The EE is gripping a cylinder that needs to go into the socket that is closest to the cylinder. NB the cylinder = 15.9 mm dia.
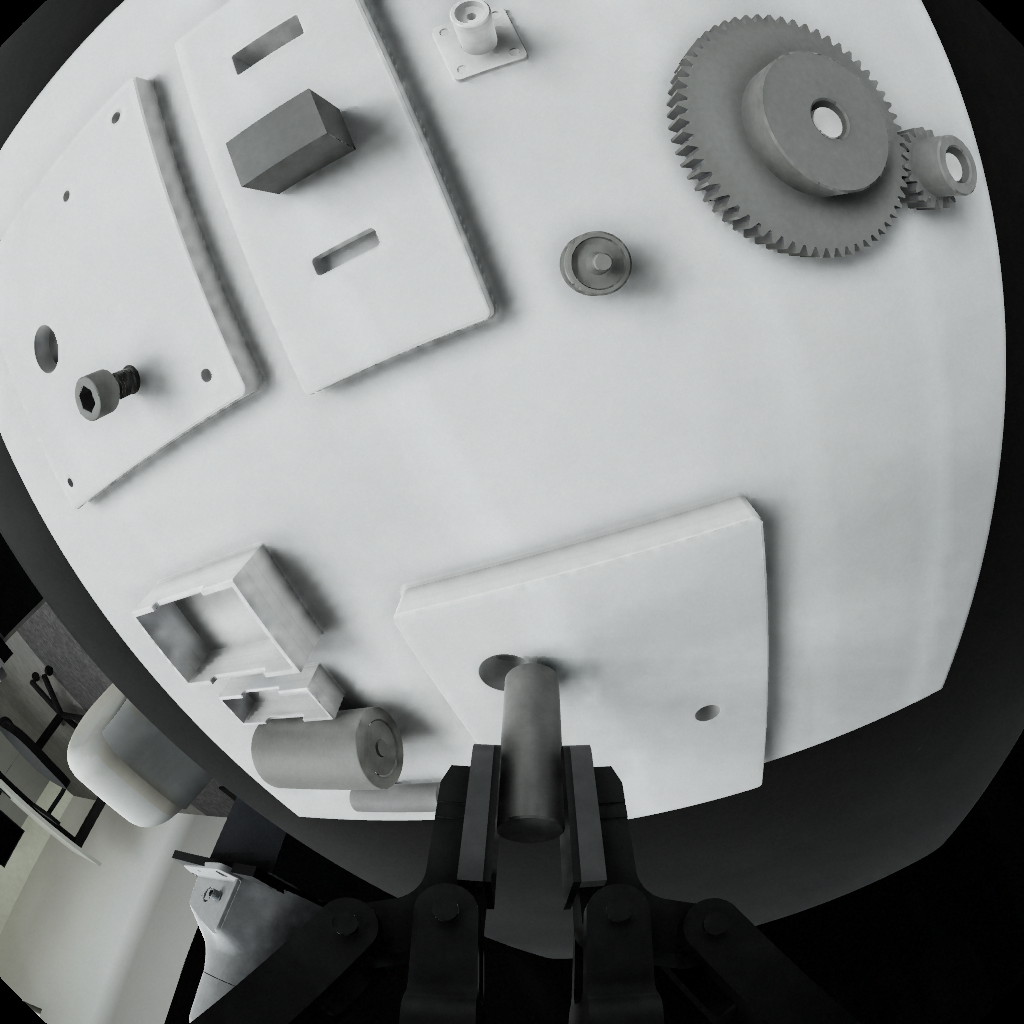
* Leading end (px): [531, 680]
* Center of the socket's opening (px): [506, 673]
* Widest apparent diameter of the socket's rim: 55 px
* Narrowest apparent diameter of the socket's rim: 36 px
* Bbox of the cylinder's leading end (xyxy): [505, 661, 558, 697]
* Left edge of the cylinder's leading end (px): [505, 679]
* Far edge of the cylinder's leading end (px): [530, 697]
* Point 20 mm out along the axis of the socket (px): [501, 725]
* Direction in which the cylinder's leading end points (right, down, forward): [0.04, -0.46, 0.89]
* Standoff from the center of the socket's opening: 3.7 mm
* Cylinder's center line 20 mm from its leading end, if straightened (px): [529, 734]
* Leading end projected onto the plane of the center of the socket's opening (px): [532, 671]
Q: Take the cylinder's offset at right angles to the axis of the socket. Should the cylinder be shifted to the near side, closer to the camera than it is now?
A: No
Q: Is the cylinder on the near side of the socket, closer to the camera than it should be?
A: Yes
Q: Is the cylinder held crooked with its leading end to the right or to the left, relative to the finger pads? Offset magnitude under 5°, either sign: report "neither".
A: neither
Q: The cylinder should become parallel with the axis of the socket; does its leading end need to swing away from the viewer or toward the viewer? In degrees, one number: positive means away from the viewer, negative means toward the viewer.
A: -1.0
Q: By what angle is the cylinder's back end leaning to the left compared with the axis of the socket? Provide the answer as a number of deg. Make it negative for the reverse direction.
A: -1.2
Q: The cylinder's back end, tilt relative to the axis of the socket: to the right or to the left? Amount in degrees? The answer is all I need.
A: 1.2° right
